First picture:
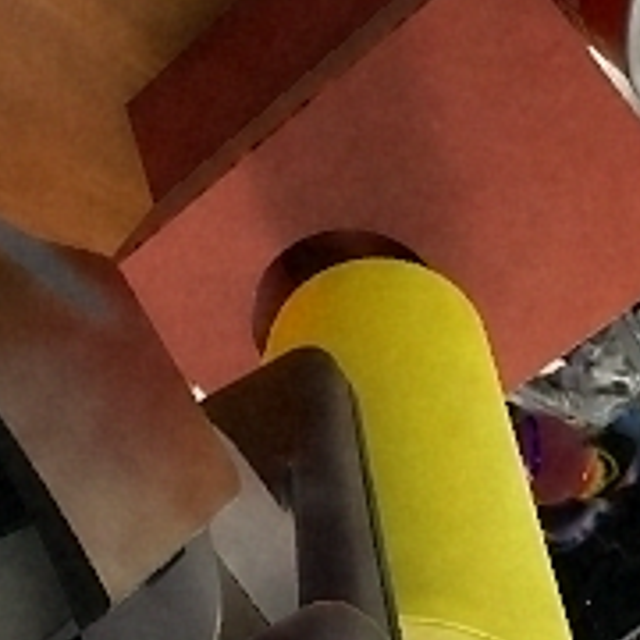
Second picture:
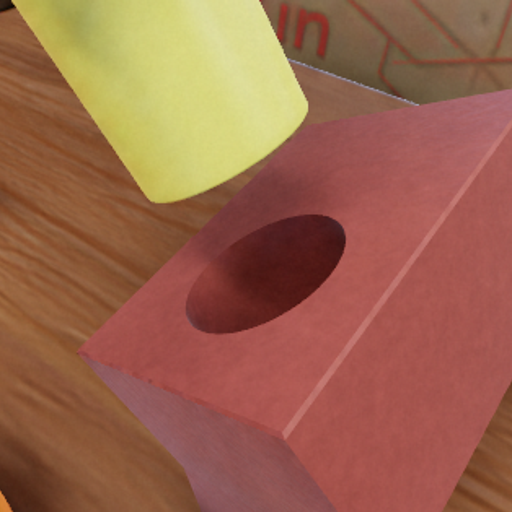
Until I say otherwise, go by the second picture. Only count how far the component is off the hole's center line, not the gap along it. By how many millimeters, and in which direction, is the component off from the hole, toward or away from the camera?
3.8 mm away from the camera
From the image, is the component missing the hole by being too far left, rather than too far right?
No
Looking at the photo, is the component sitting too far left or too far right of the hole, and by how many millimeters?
Too far right, 5.0 mm
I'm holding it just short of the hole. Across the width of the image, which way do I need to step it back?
To the left.
